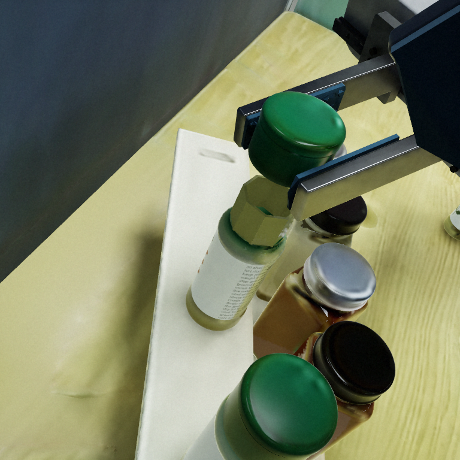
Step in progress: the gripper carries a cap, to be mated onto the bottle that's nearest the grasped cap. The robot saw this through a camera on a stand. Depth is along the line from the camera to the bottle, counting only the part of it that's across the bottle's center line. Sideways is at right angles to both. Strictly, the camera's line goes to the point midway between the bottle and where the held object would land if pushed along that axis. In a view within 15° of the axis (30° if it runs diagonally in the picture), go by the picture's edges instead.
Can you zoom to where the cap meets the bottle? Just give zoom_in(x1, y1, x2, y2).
zoom_in(170, 100, 340, 270)
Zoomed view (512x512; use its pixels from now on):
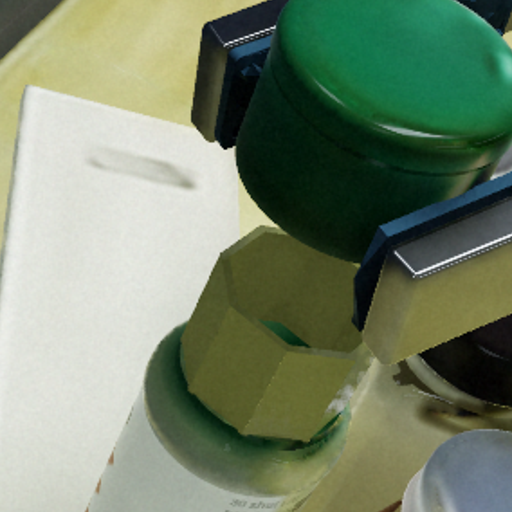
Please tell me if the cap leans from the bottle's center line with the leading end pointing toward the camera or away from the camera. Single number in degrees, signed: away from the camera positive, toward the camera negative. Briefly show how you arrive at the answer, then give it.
Leading end at (350, 180)
20 mm back along its center line: (400, 70)
If it were straight, that would be at (408, 70)
The difference has a component of 3.9 px toward the camera
At about 4.07 px/mm, that's 3.9 / 4.07 = 1.0 mm
Its rear end leans asin(1.0 / 20) = 3° that way, so its leading end points away from the camera
So: 3
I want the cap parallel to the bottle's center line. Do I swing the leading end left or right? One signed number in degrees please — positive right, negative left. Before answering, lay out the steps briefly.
Leading end at (350, 180)
20 mm back along its center line: (400, 70)
If it were straight, that would be at (408, 70)
The difference has a component of 6.5 px left
At about 7.57 px/mm, that's 6.5 / 7.57 = 0.9 mm
Its rear end leans asin(0.9 / 20) = 3° that way, so its leading end points right
So: -3
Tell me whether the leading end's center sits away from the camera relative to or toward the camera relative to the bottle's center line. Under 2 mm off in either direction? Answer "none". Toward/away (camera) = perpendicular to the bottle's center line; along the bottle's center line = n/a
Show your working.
Leading end at (350, 180), bottle at (307, 290)
Gap along the axis ≈ 24.4 mm
Pushed straight on, it lands at (289, 296)
Its miss has a component of 13.7 px toward the camera
Scale that way ≈ 4.23 px/mm
Offset = 13.7 / 4.23 = 3.2 mm
So: toward
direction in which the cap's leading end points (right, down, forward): [-0.25, 0.62, 0.74]
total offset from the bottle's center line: 3.8 mm
